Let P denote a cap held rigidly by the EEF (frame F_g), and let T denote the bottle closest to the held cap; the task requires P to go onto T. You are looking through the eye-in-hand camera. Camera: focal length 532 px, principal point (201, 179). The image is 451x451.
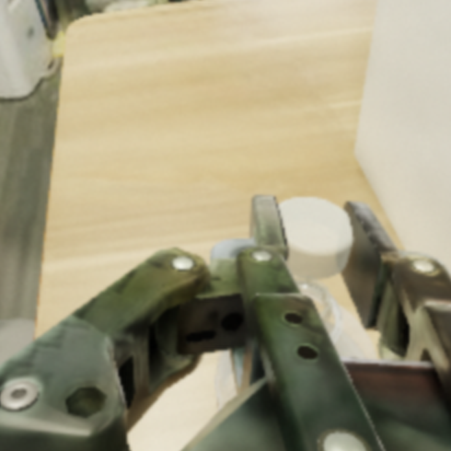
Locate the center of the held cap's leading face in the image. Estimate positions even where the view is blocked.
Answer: (307, 248)
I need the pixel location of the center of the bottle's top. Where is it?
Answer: (302, 297)
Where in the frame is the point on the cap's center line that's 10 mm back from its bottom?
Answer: (312, 224)
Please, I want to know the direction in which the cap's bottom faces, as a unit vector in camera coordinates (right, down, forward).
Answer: [-0.04, 0.78, 0.62]
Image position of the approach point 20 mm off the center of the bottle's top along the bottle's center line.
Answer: (306, 261)
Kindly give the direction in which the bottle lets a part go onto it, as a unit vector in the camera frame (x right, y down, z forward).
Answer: [0.07, 0.73, 0.68]
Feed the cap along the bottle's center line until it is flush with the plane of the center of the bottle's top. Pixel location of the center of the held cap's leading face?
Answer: (302, 295)
